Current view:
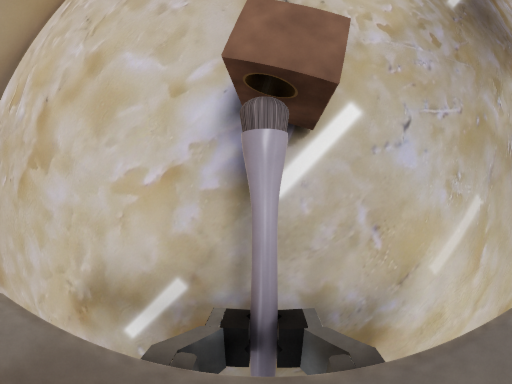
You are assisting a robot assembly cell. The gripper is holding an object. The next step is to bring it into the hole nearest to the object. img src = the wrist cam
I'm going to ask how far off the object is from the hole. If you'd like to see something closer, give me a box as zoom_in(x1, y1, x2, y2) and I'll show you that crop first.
zoom_in(130, 30, 360, 260)
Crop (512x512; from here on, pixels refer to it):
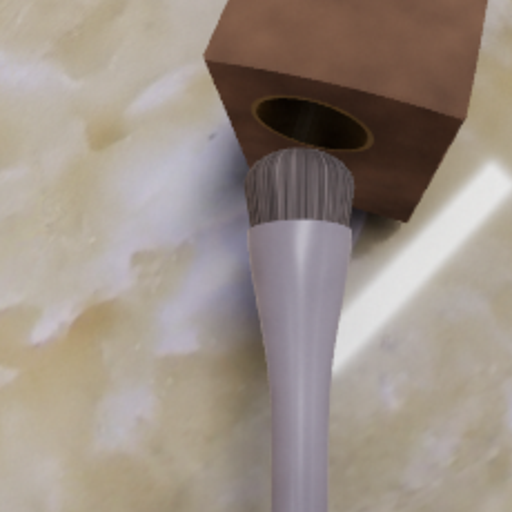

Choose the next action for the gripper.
Swing the object's back end 16° left and 2° away from the camera, pivoting on its leading end. Move the object 2.0 mm away from the camera. Then guide it straight in.

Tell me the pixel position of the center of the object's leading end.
(298,152)

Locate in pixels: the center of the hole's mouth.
(311,125)

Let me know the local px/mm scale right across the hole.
6.1

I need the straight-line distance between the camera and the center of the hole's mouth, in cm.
8.6 cm

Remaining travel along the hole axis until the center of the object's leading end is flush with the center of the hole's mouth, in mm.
6.2 mm

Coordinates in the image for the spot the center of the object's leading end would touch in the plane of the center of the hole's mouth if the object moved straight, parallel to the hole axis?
(309,119)
